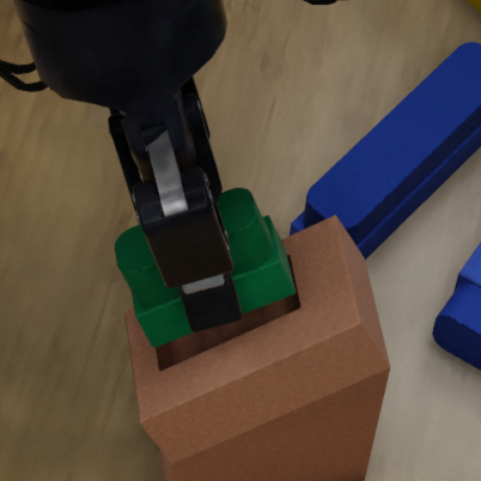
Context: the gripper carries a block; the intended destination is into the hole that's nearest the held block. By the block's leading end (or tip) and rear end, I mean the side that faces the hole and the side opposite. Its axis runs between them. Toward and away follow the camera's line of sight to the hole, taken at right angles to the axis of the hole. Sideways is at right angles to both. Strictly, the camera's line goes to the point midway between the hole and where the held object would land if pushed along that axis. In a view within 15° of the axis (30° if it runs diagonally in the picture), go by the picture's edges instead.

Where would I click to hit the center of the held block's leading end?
(219, 297)
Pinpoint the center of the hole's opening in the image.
(224, 312)
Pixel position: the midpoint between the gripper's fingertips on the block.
(210, 291)
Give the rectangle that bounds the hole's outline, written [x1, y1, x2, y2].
[150, 253, 301, 372]
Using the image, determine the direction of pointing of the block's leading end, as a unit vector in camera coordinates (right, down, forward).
[0.35, 0.69, 0.63]
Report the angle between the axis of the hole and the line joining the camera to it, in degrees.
49.7
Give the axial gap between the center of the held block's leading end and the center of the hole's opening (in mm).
9
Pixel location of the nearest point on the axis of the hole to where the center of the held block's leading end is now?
(215, 299)
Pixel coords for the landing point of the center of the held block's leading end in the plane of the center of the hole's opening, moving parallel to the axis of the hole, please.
(228, 310)
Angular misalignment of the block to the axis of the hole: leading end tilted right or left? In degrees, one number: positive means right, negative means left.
-6.7
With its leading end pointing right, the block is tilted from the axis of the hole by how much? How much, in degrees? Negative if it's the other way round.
-6.7
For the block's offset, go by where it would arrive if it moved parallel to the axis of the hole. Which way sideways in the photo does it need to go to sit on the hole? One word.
left
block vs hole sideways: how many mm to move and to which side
2 mm, left
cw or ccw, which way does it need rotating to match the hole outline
cw
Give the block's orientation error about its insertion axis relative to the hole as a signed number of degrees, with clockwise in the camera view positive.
-1.9°
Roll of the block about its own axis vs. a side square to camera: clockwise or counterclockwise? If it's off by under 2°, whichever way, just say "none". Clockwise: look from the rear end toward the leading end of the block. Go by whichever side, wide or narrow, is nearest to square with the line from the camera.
clockwise
